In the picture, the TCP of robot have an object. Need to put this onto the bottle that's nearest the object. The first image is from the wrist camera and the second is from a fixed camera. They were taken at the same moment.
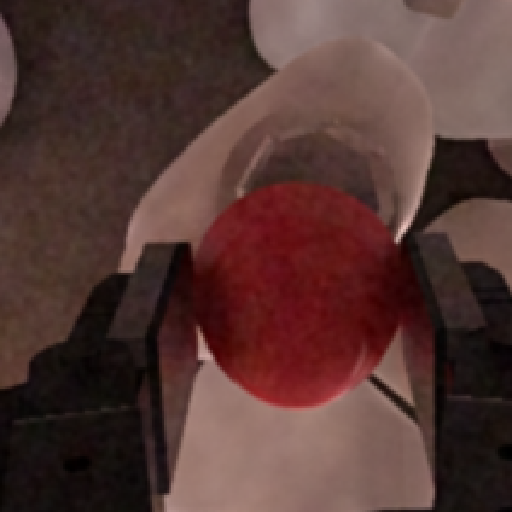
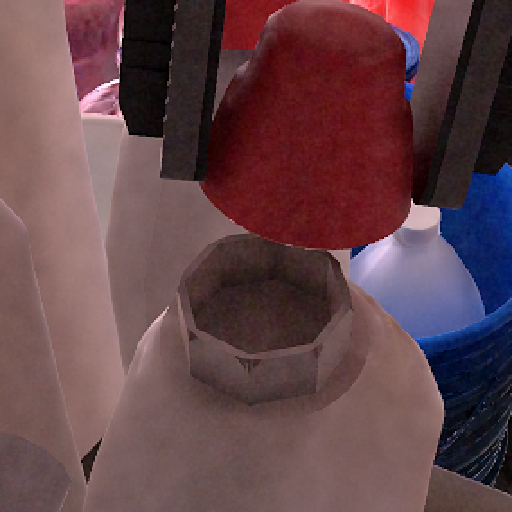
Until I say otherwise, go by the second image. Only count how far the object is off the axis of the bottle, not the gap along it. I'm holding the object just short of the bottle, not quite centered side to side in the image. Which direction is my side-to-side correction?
Leftward.

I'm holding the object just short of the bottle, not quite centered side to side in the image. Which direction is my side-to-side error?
Rightward.

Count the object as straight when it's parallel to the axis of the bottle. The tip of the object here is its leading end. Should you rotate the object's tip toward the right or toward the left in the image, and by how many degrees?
Toward the right, 10°

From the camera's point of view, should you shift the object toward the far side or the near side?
The near side

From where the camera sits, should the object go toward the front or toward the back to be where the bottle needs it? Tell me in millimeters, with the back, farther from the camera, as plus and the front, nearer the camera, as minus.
-13.8 mm

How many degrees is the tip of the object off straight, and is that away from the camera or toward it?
8°, toward the camera
